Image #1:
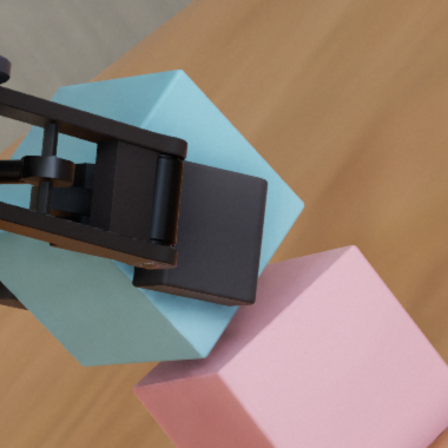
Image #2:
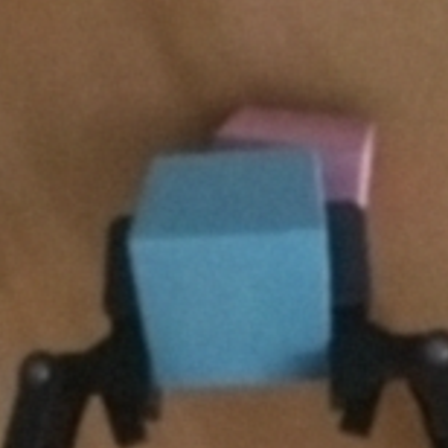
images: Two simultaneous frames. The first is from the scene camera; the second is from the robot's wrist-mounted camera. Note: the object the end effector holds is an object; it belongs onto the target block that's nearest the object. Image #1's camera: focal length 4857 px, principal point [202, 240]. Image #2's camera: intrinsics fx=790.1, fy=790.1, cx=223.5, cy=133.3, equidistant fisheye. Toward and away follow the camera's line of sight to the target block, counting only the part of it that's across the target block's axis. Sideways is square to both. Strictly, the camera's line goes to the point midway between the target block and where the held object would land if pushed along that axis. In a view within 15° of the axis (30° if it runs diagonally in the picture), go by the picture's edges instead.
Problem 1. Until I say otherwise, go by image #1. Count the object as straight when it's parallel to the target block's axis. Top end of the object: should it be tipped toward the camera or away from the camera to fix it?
away
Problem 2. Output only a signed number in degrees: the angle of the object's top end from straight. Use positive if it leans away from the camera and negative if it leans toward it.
-14
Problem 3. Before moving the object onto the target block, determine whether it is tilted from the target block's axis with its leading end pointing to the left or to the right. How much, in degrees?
Right, 5°
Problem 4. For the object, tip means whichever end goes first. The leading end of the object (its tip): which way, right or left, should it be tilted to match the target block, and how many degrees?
Left, 5°
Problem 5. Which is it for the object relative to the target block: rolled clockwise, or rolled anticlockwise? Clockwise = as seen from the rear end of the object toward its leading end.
Anticlockwise
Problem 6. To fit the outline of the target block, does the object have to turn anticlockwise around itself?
No
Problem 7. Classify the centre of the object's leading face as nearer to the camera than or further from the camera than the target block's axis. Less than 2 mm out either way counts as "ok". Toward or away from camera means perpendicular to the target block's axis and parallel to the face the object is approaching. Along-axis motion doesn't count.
Further
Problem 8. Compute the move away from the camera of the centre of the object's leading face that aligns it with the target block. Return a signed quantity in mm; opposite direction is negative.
-6.4
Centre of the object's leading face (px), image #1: [194, 287]
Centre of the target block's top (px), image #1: [241, 316]
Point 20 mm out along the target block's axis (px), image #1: [159, 210]
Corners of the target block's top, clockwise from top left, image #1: [127, 389], [264, 263], [356, 241], [216, 372]
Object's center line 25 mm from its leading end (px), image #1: [89, 174]
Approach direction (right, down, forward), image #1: [0.60, 0.78, 0.20]
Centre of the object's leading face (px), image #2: [240, 221]
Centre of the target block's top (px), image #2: [282, 215]
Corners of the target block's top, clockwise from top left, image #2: [211, 133], [366, 150], [350, 295], [204, 275]
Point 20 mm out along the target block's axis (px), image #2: [263, 252]
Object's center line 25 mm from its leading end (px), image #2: [235, 297]
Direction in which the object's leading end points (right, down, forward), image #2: [0.05, -0.40, 0.91]
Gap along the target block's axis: 6.4 mm
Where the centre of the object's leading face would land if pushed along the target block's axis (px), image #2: [247, 211]
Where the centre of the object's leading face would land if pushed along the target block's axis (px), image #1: [220, 320]
